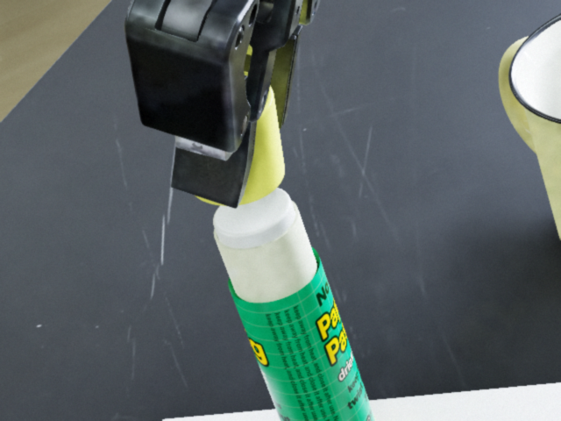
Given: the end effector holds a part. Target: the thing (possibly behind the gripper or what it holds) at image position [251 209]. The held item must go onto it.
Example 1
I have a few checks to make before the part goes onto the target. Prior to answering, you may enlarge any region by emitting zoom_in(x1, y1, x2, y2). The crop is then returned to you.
zoom_in(140, 80, 330, 270)
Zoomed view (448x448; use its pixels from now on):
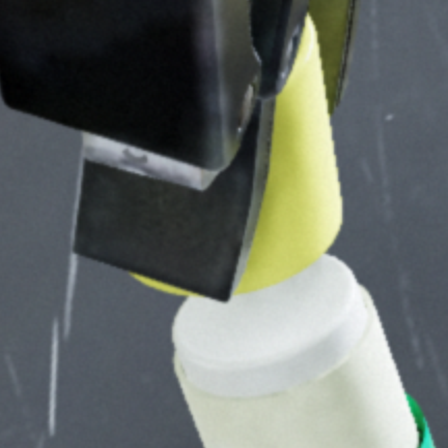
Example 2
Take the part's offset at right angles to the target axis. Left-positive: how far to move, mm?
-0.7 mm
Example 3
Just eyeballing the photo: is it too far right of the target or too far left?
It's too far left.
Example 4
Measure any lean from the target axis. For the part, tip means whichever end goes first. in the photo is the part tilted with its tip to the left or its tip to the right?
left
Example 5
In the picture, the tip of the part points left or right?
left
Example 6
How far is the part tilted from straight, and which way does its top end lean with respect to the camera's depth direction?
7 degrees, top end toward the camera
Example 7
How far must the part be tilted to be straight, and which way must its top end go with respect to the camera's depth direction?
7 degrees, top end away from the camera
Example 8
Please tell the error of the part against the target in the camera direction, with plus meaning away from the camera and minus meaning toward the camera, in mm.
+10.6 mm
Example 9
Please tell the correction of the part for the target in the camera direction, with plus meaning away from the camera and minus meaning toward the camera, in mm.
-10.6 mm
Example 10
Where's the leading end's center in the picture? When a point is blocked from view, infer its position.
(226, 223)
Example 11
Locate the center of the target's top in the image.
(262, 305)
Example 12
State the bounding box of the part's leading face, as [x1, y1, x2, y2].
[110, 152, 342, 297]
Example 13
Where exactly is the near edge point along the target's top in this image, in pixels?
(281, 356)
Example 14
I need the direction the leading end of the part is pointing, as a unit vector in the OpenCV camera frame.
[0.11, 0.76, 0.64]
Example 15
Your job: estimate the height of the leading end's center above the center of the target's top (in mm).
7.0
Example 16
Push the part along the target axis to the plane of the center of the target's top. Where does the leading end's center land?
(242, 266)
